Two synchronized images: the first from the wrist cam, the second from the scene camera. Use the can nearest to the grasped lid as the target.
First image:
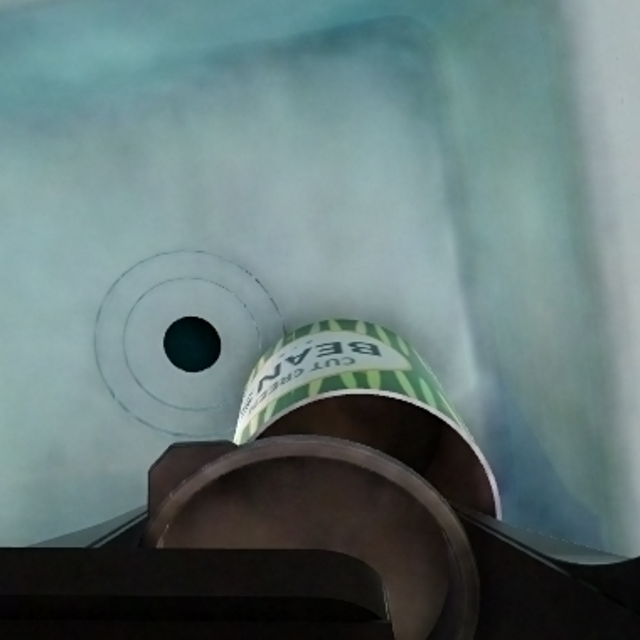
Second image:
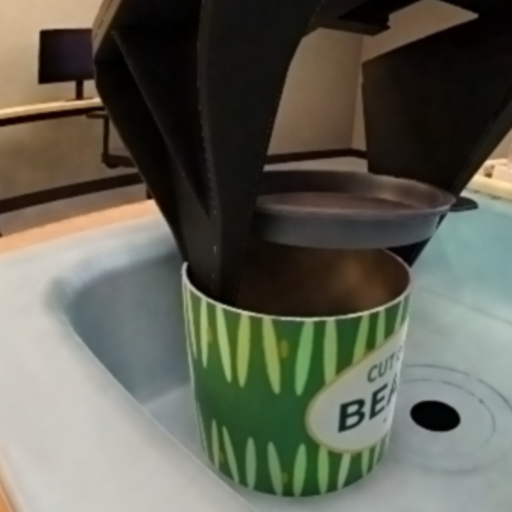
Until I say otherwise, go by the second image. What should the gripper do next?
Swing the grasped lid's back end 3° closer to the camera, pivoting on its leading end. Move the grasped lid 8.3 mm left and 9.3 mm closer to the camera. Then push it straight in.
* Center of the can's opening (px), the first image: (359, 522)
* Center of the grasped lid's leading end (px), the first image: (303, 564)
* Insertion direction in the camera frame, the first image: [0.03, -0.14, 0.99]
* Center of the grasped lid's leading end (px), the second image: (332, 218)
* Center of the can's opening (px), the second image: (298, 265)
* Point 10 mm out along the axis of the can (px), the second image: (300, 229)
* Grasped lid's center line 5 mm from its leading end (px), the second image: (333, 201)
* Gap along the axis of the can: 10.7 mm
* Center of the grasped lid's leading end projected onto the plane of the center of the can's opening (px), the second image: (329, 254)
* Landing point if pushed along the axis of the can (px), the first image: (303, 532)

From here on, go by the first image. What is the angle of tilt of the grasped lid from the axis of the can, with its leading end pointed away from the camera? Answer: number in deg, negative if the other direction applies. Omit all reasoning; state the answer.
-3

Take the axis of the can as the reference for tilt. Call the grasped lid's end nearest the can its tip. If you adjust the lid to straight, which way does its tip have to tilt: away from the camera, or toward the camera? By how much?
Away from the camera, 3 degrees
